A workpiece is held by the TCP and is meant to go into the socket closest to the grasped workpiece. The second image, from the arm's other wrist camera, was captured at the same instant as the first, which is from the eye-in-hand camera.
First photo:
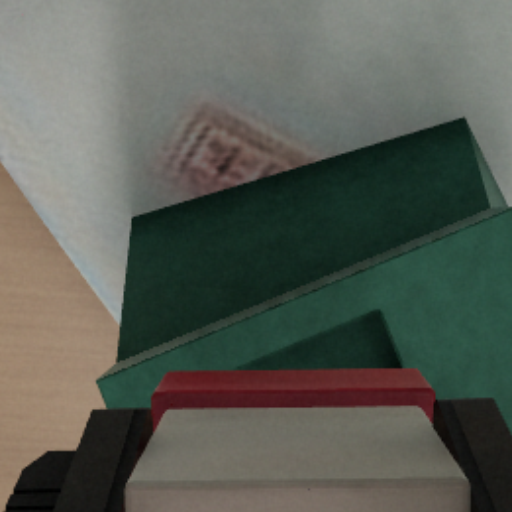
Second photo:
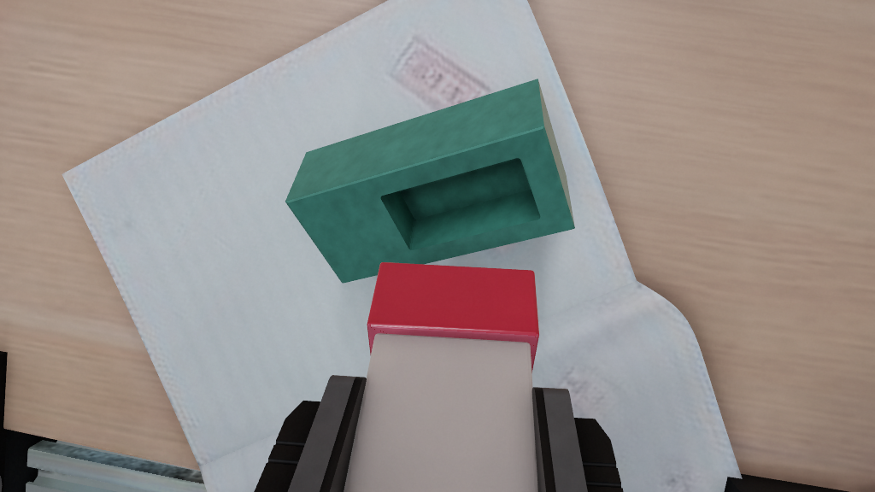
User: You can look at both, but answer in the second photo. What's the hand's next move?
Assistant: Roll the workpiece 22 deg counterclockwise, as seen from its back end. Shift the workpiece 2.3 mm towards the camera. Then push it straight in.
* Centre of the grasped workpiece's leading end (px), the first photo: (292, 431)
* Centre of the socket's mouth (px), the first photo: (292, 415)
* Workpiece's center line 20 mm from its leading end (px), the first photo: (294, 459)
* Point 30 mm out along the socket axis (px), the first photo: (293, 446)
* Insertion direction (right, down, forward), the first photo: [0.02, 0.04, 1.00]
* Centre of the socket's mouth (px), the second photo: (460, 207)
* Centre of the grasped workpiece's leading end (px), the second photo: (455, 291)
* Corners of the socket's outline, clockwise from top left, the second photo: (379, 196), (520, 157), (541, 218), (410, 250)
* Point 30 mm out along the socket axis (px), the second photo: (456, 281)
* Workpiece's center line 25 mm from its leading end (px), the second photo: (450, 371)
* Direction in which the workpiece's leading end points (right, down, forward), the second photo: [0.07, -0.66, 0.75]
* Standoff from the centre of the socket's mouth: 31.1 mm
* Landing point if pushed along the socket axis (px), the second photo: (460, 213)
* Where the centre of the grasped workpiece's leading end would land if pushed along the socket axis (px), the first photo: (292, 401)

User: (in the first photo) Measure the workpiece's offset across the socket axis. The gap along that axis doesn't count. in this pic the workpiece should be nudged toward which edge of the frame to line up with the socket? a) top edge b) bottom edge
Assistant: b

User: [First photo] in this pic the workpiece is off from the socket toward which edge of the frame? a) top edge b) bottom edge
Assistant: a
